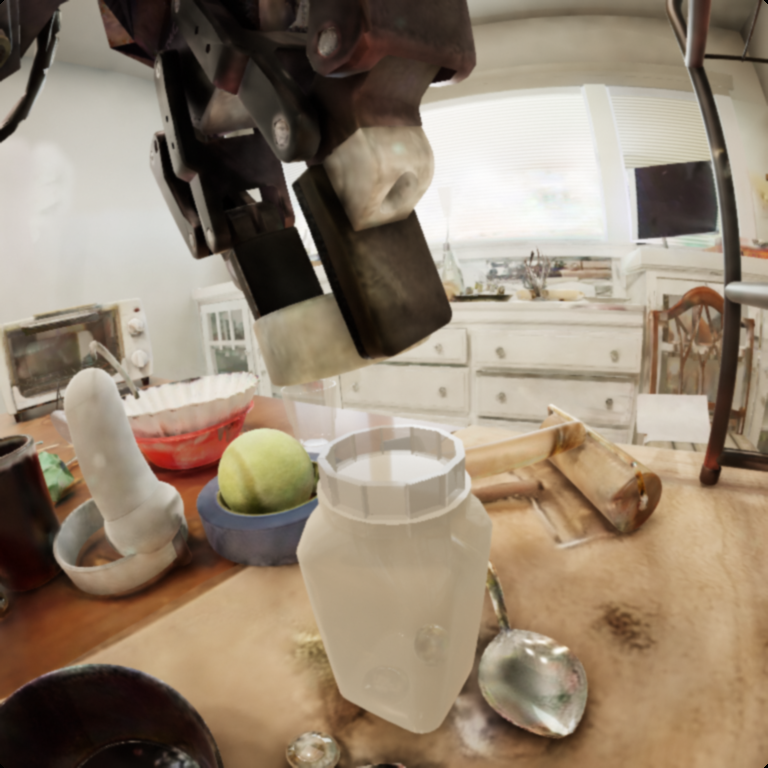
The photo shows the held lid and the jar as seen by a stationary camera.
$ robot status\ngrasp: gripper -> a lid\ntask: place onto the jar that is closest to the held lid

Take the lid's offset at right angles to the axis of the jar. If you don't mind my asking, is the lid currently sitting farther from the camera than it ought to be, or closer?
farther
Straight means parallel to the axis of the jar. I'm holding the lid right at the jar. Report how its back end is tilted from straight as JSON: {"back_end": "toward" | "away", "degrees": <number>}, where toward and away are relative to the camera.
{"back_end": "away", "degrees": 3}
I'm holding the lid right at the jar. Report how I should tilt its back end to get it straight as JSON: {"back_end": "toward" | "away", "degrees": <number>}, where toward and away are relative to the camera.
{"back_end": "toward", "degrees": 3}
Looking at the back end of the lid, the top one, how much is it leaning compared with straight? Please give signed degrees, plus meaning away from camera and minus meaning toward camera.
+3°
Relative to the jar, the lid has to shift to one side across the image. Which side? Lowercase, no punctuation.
right
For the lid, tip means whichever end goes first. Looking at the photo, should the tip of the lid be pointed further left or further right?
It should be pointed further left.
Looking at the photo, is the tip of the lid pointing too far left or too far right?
It's pointing too far right.
